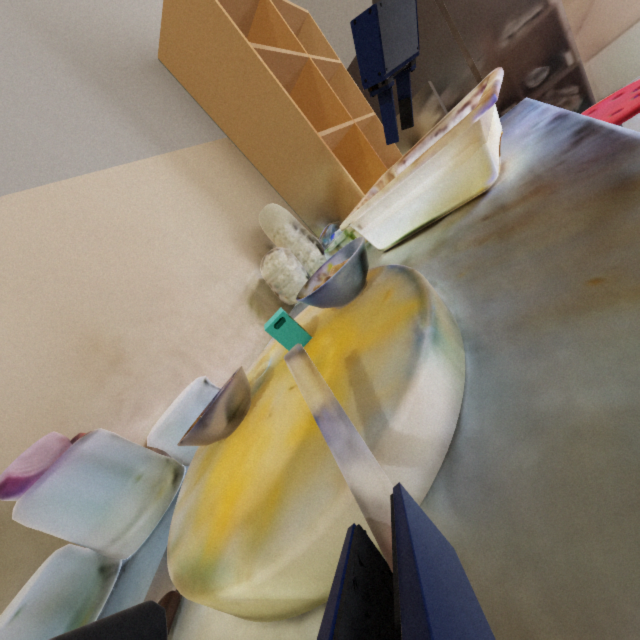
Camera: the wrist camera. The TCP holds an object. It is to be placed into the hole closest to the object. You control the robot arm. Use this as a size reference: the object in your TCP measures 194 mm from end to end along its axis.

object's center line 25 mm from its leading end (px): (305, 373)
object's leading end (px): (292, 351)
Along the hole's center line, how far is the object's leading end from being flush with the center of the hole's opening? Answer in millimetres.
Can't tell exactly from nearly end-on: roughly 138 to 172 mm. A look from the side would help.
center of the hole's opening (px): (279, 323)
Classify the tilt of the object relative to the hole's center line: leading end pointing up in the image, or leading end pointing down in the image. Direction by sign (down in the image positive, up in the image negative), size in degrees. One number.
-21
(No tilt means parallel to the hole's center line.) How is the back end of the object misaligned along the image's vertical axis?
Tilted down
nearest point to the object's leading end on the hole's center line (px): (294, 359)
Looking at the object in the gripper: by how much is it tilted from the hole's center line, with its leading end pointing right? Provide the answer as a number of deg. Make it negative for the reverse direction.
-13
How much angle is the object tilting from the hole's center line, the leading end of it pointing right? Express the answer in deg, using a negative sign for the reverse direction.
-13
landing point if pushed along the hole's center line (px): (278, 318)
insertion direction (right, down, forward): [-0.25, -0.18, 0.95]
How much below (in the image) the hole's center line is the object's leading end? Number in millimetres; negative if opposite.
-7
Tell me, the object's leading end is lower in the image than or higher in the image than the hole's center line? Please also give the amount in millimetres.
7 mm higher
